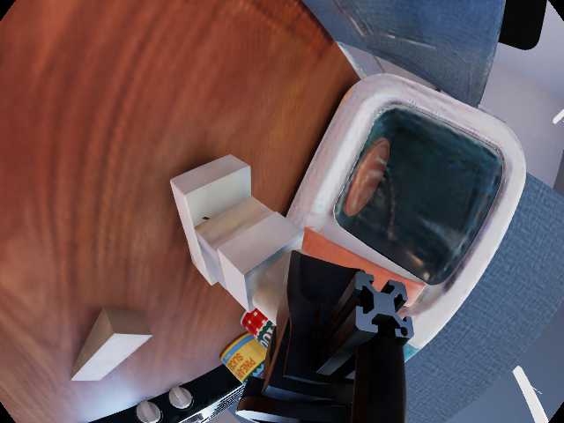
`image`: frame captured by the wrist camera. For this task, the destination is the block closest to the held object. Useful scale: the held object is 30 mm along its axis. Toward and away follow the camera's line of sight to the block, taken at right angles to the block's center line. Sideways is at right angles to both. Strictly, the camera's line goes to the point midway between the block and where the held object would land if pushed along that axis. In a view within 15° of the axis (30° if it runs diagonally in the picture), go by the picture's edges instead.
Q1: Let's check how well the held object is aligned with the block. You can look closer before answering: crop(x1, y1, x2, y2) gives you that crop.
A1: crop(200, 200, 340, 340)
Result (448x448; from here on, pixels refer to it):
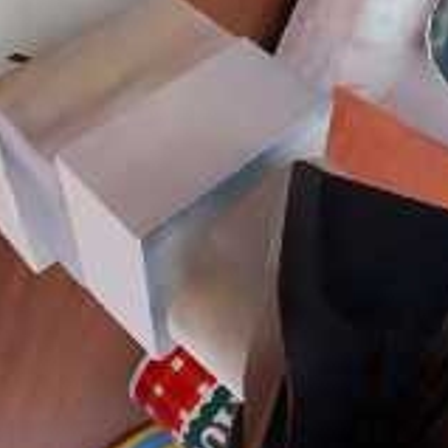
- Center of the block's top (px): [241, 241]
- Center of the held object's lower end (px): [253, 251]
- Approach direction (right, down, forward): [-0.71, -0.50, 0.50]
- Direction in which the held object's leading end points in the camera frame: [-0.72, -0.49, 0.49]
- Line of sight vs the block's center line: 69°
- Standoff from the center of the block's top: 1 mm
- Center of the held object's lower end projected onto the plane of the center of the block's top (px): [247, 246]
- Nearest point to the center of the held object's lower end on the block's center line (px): [248, 247]

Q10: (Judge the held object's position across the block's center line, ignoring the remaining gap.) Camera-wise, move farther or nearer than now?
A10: Nearer

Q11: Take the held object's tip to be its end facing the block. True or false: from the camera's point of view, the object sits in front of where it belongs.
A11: False
